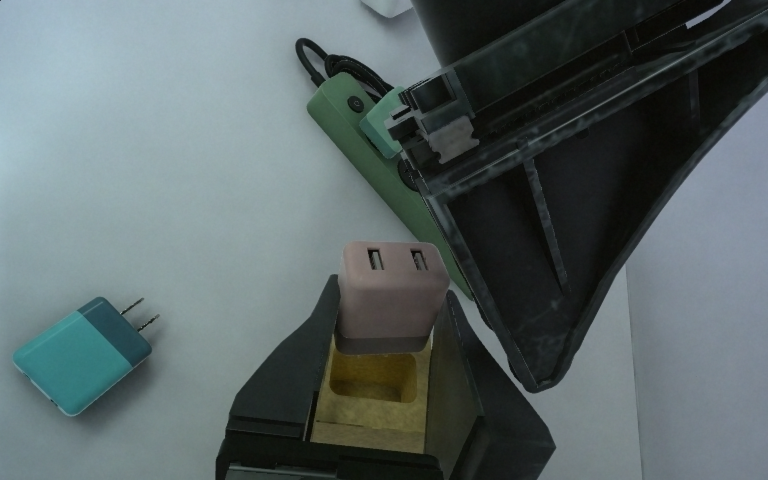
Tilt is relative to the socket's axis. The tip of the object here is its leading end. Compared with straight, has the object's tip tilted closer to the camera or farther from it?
Closer to the camera.
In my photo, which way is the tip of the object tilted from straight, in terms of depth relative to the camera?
Toward the camera
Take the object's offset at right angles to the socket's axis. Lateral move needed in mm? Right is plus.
4 mm
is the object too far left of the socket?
yes
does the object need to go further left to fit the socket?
no
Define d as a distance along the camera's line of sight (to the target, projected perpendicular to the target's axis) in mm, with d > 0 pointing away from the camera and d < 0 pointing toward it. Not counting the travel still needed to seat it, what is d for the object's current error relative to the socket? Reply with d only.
-4
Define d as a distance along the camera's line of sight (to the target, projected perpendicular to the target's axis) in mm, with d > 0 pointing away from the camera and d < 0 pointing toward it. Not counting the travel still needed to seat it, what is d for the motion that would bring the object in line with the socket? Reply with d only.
4
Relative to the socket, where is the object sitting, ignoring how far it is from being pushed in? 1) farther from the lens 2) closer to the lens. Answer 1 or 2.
2
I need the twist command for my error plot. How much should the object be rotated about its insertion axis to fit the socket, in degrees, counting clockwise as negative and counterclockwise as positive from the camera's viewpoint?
-11°
